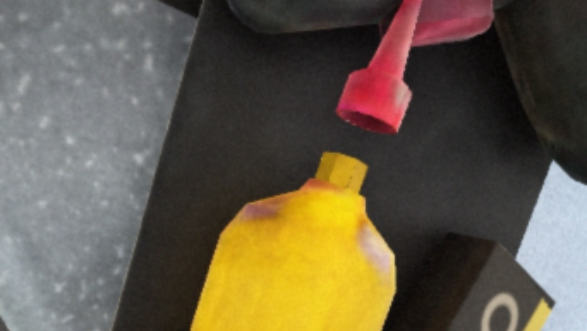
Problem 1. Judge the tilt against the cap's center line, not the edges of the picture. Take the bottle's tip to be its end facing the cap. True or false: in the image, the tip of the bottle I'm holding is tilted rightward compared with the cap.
False
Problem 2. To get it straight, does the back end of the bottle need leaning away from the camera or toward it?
Away from the camera
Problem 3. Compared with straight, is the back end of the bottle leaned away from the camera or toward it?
Toward the camera
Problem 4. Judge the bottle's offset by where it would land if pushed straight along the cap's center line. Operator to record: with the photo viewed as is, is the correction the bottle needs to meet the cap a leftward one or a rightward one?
Rightward
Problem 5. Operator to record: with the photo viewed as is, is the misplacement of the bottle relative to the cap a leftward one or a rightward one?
Leftward
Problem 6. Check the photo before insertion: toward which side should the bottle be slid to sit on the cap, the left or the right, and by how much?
The right, 1.5 mm
